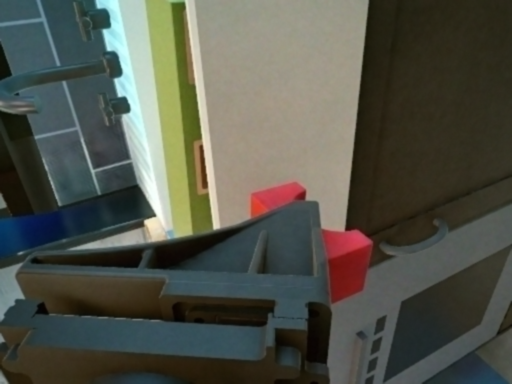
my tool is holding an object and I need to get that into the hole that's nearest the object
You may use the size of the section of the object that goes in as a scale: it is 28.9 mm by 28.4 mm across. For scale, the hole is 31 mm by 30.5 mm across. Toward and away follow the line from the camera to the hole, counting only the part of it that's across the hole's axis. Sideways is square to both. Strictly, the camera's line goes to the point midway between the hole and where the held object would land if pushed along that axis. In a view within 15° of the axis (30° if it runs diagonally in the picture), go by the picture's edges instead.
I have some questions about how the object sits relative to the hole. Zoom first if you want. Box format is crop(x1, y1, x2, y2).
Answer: crop(150, 90, 410, 350)
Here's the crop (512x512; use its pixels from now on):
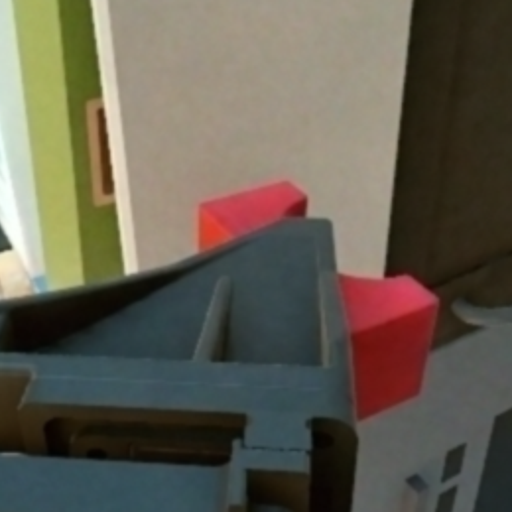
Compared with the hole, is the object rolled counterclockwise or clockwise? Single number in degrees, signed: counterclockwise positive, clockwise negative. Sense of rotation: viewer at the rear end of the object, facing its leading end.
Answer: -1
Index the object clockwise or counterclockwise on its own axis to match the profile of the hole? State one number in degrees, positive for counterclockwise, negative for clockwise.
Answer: 1
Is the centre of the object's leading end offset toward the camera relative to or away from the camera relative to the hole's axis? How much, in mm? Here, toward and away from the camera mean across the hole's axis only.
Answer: 6.7 mm away
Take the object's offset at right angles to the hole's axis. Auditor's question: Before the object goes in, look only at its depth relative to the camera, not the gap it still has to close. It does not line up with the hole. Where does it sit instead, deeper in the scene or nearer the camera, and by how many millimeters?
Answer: Deeper in the scene, 6.7 mm
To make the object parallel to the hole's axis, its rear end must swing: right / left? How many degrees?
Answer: 0°
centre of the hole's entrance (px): (144, 143)
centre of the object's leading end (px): (241, 235)
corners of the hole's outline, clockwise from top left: (96, 108), (186, 90), (187, 174), (103, 196)
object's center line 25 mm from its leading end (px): (291, 283)
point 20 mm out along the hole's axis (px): (171, 170)
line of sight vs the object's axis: 45°
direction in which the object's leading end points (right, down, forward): [-0.47, -0.46, 0.75]
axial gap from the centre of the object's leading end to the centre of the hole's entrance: 53.9 mm
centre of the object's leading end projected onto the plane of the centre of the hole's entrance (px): (159, 152)
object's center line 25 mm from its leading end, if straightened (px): (290, 284)
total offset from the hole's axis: 6.8 mm
